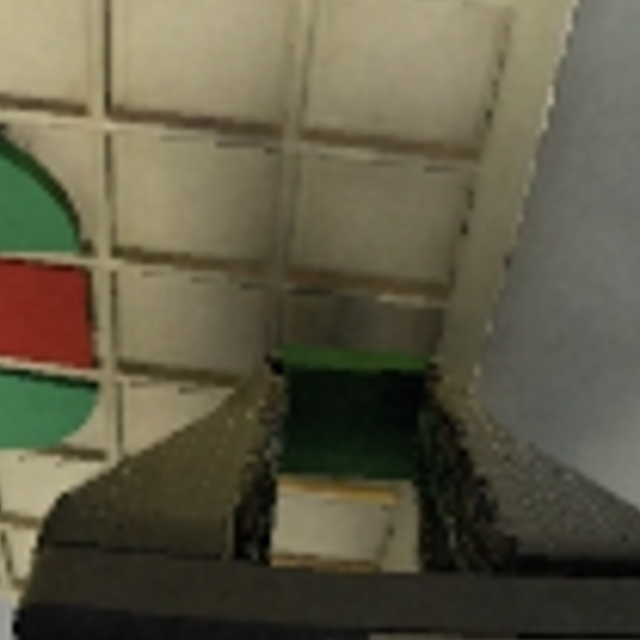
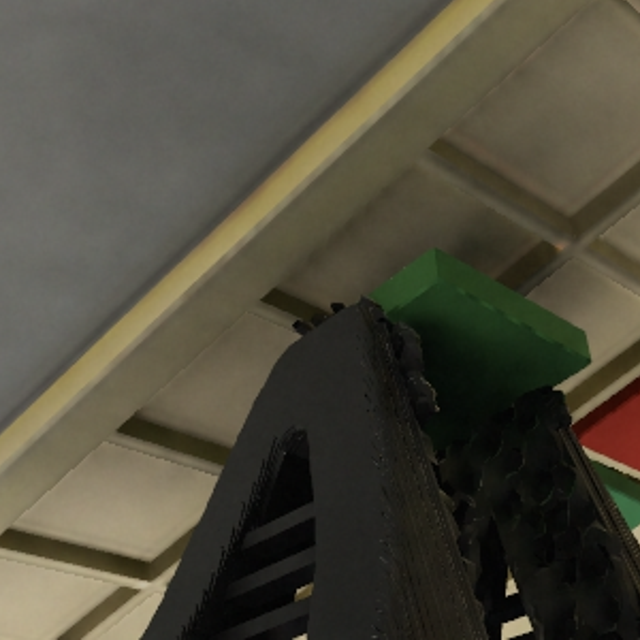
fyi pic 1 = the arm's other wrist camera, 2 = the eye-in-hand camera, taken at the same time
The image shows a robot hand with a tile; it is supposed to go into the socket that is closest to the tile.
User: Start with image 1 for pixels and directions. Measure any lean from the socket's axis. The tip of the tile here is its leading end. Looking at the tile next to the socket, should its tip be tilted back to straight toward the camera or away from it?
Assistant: Its tip should be tilted back toward the camera.
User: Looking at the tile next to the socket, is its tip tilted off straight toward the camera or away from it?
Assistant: Its tip is tilted off away from the camera.
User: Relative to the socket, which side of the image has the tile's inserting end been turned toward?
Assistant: Left
